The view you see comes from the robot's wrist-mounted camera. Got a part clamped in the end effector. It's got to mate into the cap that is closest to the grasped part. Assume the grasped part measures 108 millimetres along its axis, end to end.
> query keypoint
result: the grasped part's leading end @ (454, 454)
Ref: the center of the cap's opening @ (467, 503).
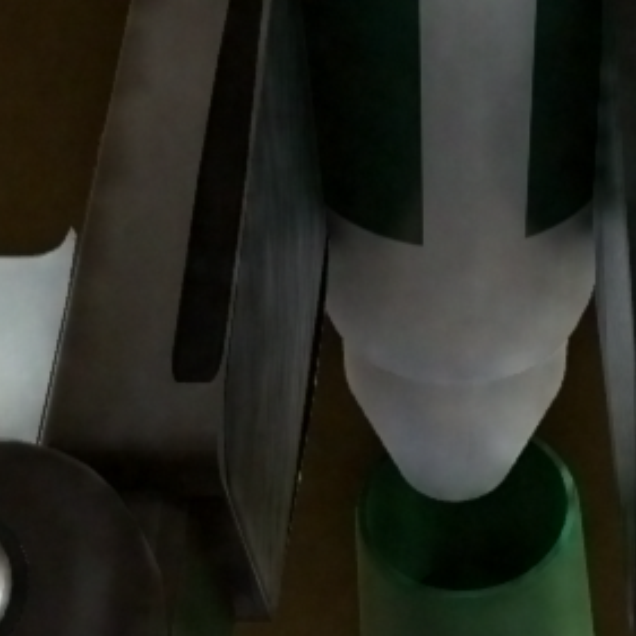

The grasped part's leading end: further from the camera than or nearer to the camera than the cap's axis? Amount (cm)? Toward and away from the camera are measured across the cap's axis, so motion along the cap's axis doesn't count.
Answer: 0.0 cm
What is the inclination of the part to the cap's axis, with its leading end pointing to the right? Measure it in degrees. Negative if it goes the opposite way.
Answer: -3.3
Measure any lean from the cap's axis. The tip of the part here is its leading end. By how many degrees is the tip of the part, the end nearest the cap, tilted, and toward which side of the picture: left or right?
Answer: 3.3° to the left
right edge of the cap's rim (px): (567, 493)
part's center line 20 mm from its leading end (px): (456, 246)
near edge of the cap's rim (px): (474, 591)
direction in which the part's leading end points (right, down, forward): [-0.04, 0.76, 0.65]
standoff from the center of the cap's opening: 0.5 cm
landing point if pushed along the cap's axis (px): (458, 501)
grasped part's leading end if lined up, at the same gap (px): (463, 455)
